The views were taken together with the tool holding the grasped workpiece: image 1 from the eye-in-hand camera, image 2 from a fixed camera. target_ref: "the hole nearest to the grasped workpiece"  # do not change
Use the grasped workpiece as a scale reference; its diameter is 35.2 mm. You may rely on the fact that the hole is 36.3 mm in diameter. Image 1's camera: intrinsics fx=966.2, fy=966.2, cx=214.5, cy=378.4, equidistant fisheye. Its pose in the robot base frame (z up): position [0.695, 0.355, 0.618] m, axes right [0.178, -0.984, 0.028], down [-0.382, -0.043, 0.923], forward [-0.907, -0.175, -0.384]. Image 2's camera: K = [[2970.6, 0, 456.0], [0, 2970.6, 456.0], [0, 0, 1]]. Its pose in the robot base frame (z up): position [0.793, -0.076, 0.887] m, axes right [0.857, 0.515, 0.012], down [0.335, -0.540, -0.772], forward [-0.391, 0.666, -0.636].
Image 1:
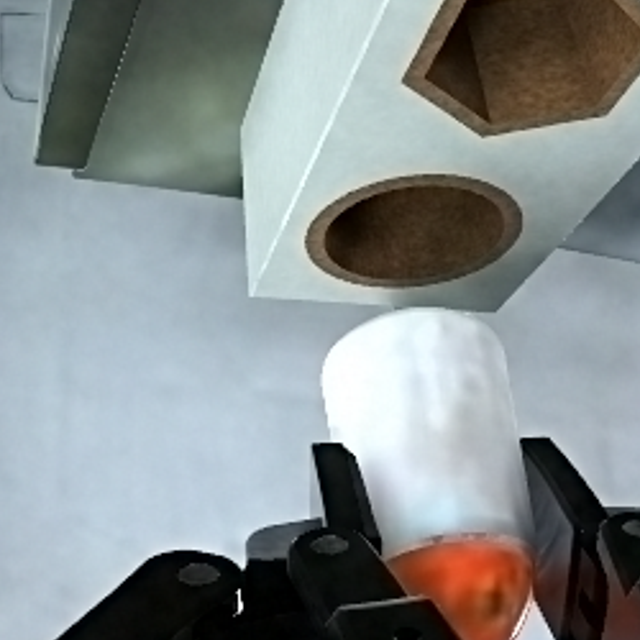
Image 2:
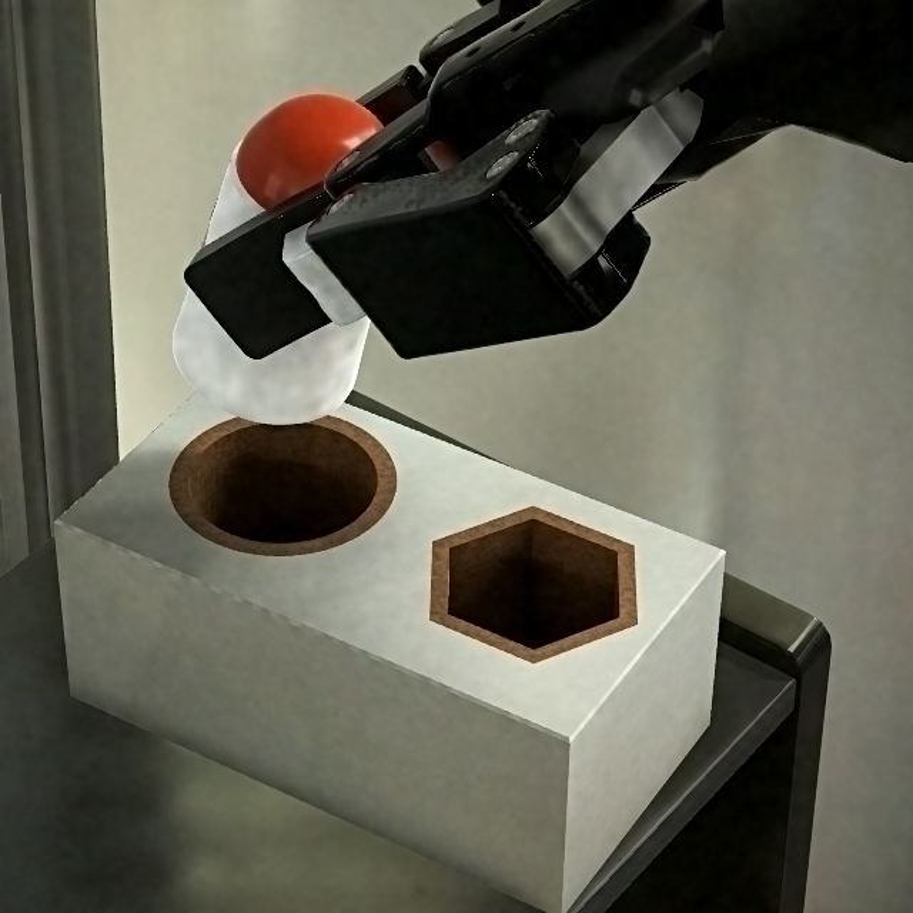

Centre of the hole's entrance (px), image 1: [414, 236]
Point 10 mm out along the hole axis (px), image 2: [281, 440]
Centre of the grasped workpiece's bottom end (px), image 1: [412, 362]
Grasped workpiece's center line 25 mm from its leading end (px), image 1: [430, 473]
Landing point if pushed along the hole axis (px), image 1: [397, 248]
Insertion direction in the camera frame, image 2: [-0.01, 0.77, 0.64]
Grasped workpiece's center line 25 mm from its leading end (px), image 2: [291, 266]
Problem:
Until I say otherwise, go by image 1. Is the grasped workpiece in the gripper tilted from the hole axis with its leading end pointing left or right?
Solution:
Left
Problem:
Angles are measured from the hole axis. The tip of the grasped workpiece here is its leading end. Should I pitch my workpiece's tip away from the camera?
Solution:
No.
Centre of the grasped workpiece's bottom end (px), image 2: [262, 364]
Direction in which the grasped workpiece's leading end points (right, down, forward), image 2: [-0.26, 0.69, 0.67]
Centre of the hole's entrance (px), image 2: [283, 480]
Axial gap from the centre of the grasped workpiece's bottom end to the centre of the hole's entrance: 25.1 mm
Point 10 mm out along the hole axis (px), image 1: [420, 280]
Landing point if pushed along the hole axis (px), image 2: [266, 467]
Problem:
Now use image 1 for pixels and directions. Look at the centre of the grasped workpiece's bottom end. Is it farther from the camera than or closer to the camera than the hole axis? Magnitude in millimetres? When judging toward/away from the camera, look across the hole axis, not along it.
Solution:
3.9 mm farther
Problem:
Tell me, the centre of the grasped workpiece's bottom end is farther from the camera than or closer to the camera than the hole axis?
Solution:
Farther
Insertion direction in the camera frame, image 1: [-0.03, -0.92, 0.38]
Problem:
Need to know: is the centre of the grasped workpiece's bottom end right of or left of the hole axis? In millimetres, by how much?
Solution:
3.7 mm left
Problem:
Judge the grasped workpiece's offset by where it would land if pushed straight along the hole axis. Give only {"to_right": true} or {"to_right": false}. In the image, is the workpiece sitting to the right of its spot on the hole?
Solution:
{"to_right": false}
